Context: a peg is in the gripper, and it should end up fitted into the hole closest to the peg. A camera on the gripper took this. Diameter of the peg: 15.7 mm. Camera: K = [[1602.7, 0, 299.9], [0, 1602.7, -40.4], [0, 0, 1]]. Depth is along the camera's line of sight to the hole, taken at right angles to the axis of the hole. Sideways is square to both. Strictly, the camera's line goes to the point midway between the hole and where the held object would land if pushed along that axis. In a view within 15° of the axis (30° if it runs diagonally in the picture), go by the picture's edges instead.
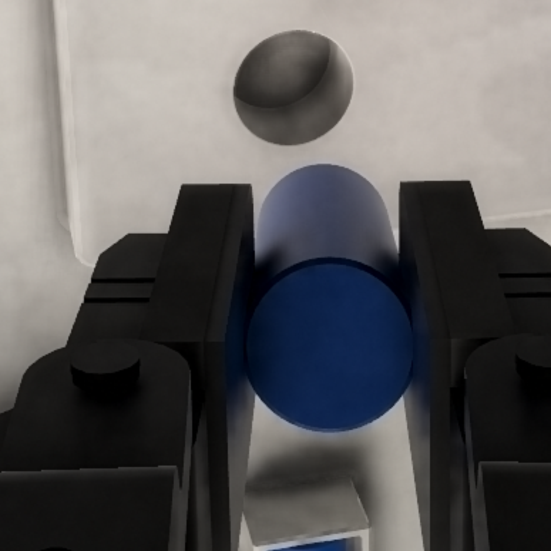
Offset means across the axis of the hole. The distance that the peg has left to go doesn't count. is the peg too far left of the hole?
yes

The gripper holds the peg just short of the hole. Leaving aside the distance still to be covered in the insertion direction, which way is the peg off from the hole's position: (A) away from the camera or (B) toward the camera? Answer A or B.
A

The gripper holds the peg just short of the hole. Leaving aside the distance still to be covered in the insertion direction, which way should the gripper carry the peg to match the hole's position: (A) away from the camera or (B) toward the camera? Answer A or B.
B

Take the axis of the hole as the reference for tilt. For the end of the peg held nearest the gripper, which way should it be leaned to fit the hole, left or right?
right

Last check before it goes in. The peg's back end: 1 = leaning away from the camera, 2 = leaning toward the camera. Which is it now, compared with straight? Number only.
2

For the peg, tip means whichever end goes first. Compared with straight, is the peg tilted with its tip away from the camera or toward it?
It's tilted with its tip away from the camera.
